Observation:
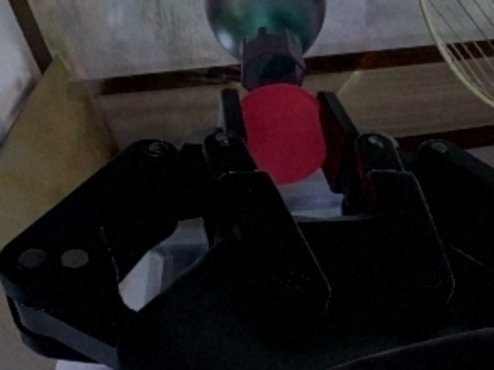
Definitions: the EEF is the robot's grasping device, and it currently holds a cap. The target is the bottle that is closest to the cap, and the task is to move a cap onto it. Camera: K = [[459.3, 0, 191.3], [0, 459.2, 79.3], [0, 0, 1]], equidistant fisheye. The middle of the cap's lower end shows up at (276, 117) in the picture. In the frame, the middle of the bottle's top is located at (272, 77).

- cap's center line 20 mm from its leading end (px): (283, 158)
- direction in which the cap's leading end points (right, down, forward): [0.03, -0.63, 0.77]
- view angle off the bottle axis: 40 degrees
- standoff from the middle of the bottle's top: 17.1 mm
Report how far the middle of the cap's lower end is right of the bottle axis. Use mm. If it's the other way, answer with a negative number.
0.0
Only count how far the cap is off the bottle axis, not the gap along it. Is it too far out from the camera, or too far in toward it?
Too far out from the camera, 4.9 mm.
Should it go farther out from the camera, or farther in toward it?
Farther in toward the camera, 4.9 mm.
